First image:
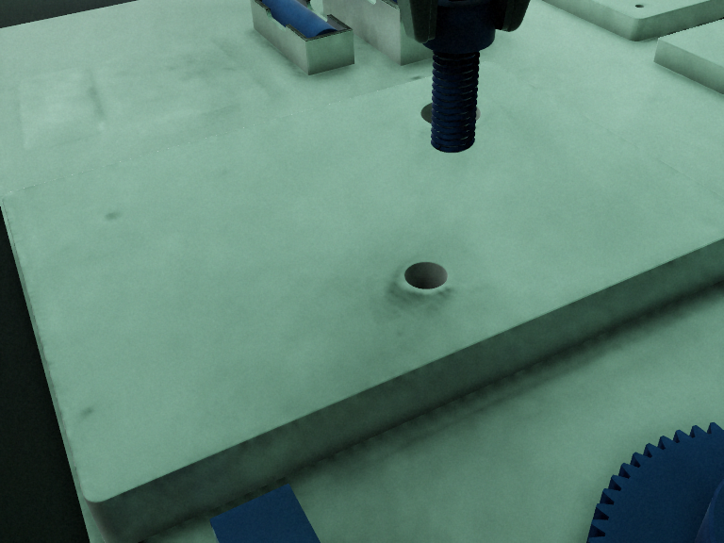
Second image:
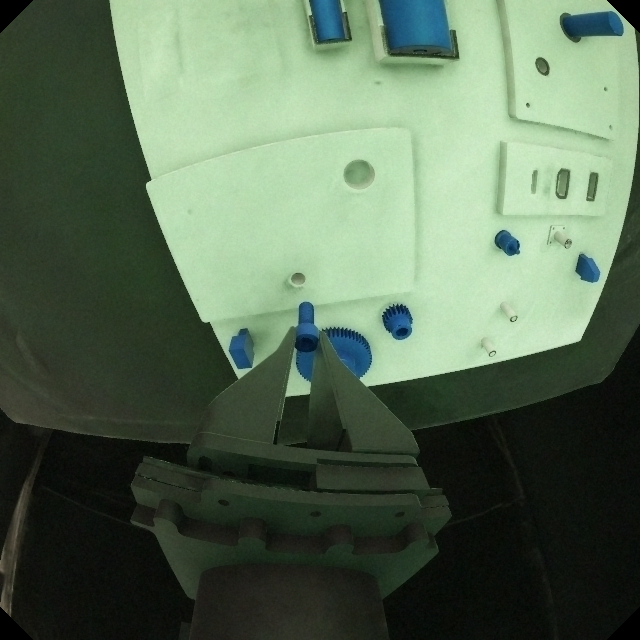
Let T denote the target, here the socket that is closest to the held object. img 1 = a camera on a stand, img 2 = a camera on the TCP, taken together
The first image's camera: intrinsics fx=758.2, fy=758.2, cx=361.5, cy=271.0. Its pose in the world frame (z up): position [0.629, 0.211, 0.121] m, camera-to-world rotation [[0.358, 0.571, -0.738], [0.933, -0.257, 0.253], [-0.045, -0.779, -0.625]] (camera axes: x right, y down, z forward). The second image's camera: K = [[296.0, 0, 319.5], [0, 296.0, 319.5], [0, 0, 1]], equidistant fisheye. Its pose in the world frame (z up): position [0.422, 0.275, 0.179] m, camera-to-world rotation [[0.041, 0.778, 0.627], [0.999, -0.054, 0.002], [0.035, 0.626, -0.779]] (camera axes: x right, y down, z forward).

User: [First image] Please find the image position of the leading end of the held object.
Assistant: [452, 143]
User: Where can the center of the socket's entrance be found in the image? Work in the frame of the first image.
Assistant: [426, 274]
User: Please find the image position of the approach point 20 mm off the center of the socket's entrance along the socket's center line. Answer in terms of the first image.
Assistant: [426, 194]
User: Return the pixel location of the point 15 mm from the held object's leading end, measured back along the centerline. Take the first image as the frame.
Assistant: [455, 67]
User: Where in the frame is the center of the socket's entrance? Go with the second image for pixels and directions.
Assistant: [298, 279]
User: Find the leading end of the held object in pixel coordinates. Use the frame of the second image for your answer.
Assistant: [306, 307]
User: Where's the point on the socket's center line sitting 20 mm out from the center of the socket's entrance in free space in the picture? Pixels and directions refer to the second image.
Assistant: [297, 297]
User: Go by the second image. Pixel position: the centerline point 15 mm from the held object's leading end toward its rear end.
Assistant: [306, 325]
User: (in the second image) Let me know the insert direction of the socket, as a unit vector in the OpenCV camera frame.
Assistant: [-0.03, -0.63, 0.78]
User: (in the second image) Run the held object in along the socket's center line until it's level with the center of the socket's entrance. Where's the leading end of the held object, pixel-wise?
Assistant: [306, 278]
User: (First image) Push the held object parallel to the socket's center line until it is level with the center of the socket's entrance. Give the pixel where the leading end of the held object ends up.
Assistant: [448, 269]
